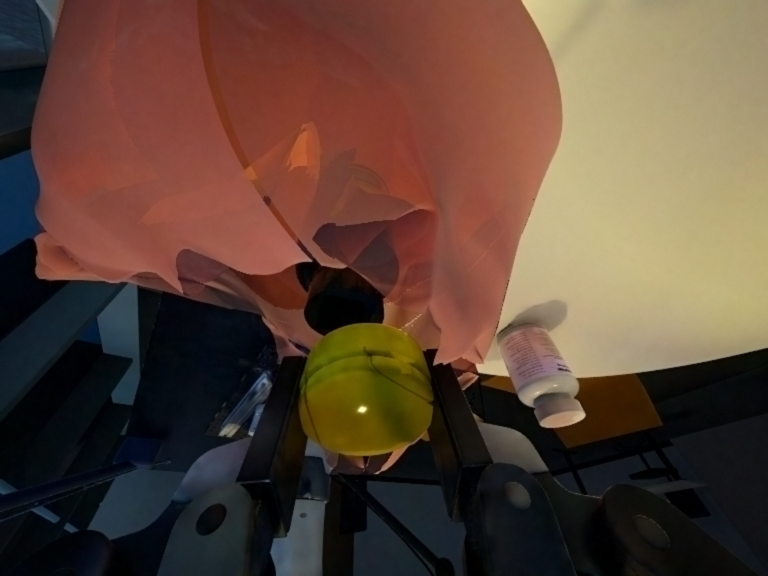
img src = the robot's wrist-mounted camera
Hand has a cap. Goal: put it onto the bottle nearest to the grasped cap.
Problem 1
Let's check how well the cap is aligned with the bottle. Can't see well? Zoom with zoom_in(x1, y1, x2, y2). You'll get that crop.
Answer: zoom_in(220, 210, 500, 490)
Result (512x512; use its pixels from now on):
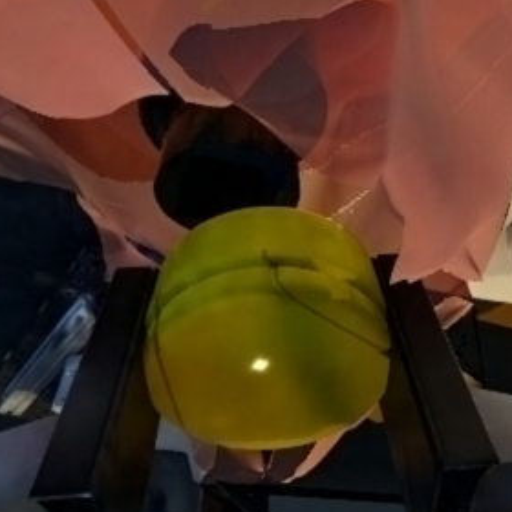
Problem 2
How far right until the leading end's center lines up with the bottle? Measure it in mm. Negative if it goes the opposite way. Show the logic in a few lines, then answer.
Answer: Leading end at (268, 294), bottle at (227, 194)
Gap along the axis ≈ 26.5 mm
Pushed straight on, it lands at (268, 185)
Its miss has a component of 40.1 px right
Scale that way ≈ 4.52 px/mm
Offset = 40.1 / 4.52 = 8.9 mm
=> -8.9
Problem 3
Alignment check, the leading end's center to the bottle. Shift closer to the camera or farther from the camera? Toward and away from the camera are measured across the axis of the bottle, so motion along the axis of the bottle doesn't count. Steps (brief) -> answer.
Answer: Leading end at (268, 294), bottle at (227, 194)
Gap along the axis ≈ 26.5 mm
Pushed straight on, it lands at (268, 185)
Its miss has a component of 11.0 px closer to the camera
Scale that way ≈ 2.95 px/mm
Offset = 11.0 / 2.95 = 3.7 mm
=> farther
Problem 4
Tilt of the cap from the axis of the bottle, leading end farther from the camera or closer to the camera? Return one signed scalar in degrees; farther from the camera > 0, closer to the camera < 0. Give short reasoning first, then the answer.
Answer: Leading end at (268, 294)
10 mm back along its center line: (269, 340)
If it were straight, that would be at (268, 349)
The difference has a component of 6.8 px closer to the camera
At about 2.67 px/mm, that's 6.8 / 2.67 = 2.5 mm
Its back end leans asin(2.5 / 10) = 14° that way, so its leading end points farther from the camera
=> 14
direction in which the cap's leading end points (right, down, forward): [-0.06, -0.49, 0.87]
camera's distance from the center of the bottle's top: 11.2 cm
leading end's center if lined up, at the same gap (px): (219, 304)
